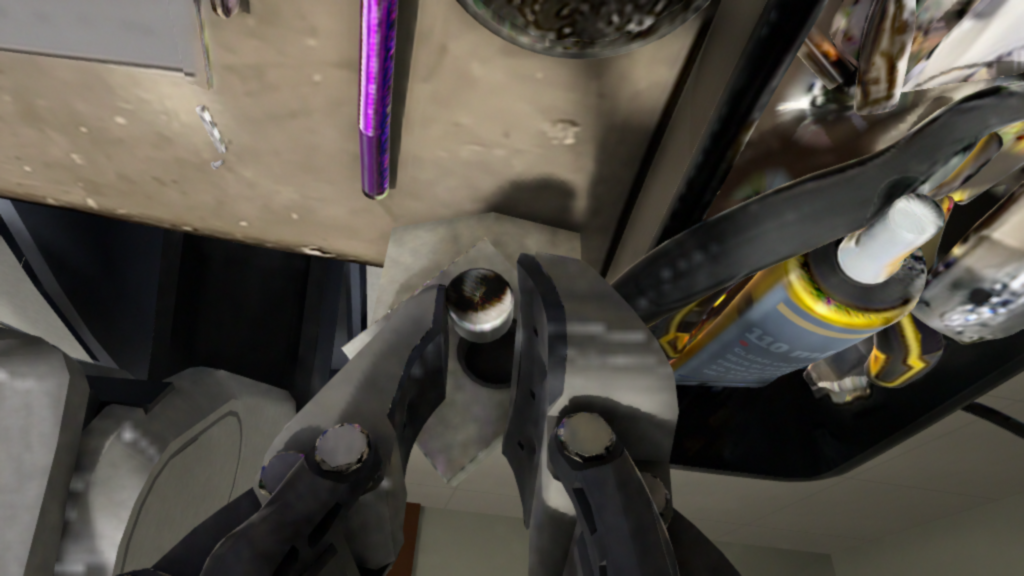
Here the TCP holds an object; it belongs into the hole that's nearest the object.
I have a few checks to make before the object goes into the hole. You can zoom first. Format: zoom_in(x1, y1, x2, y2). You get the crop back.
zoom_in(410, 240, 590, 420)
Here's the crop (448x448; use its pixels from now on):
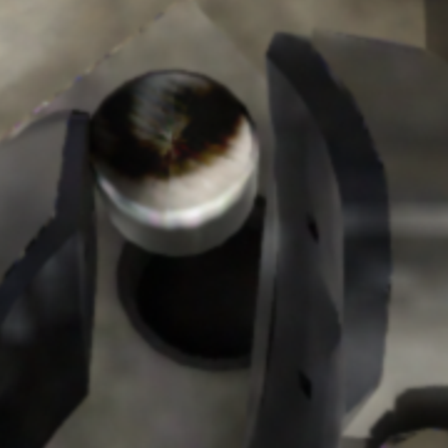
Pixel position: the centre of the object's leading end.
(178, 186)
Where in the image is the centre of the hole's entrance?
(218, 276)
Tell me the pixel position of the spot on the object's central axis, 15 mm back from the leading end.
(174, 145)
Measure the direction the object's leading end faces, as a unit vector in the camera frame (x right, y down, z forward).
[-0.03, 0.28, 0.96]
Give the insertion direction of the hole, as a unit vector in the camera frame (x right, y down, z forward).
[0.01, 0.35, 0.94]
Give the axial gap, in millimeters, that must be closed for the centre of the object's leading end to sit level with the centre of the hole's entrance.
Hard to tell from nearly end-on: roughly 9 to 25 mm. A side view would settle it.
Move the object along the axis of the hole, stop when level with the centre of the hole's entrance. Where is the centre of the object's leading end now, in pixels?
(187, 233)
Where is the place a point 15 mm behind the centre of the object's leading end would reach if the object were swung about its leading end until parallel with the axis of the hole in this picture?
(168, 132)
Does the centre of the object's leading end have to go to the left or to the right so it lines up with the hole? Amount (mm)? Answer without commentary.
right, 3 mm
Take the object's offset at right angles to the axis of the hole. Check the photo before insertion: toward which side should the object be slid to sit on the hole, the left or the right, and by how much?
The right, 3 mm
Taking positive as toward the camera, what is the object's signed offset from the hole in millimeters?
-5 mm
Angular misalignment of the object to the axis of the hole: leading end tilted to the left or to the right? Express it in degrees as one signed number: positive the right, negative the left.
-1
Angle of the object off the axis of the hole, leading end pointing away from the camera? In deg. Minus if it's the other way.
+4
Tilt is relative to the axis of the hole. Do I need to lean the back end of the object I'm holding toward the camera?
No.
